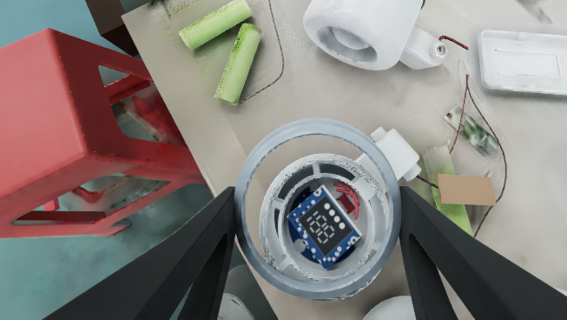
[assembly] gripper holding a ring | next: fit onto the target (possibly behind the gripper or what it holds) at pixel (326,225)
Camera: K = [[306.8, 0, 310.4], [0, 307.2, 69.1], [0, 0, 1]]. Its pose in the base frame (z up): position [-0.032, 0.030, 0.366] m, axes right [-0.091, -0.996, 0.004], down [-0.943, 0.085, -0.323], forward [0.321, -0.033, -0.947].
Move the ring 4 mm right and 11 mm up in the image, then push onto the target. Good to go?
Not yet. That move goes the wrong way. Tilt the ring's tail end 13° up in the image, pivoting on its leading end. Move the ring 4 mm right and 11 mm down in the image. Then push it straight on.
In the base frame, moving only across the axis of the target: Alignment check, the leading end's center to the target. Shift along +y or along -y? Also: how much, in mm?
-y, 3 mm
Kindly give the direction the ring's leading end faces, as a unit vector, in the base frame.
[0.22, -0.03, -0.98]
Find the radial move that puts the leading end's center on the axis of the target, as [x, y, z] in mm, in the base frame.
[-11.3, -3.3, 0.0]
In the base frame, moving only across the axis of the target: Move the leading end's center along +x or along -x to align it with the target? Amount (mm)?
-x, 11 mm
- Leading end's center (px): (316, 199)
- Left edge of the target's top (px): (263, 225)
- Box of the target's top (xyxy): [264, 160, 389, 299]
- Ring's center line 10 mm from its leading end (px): (317, 208)
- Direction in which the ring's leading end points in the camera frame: [0.01, 0.11, 0.99]
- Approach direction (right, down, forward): [0.00, 0.32, 0.95]
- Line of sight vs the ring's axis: 17°
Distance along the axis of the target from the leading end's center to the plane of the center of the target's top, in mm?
Hard to tell when looking along the axis: about 5 to 20 mm. A look from the side would settle it.
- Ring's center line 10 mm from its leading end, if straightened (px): (317, 201)
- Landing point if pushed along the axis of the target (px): (316, 196)
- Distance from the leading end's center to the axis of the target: 12 mm
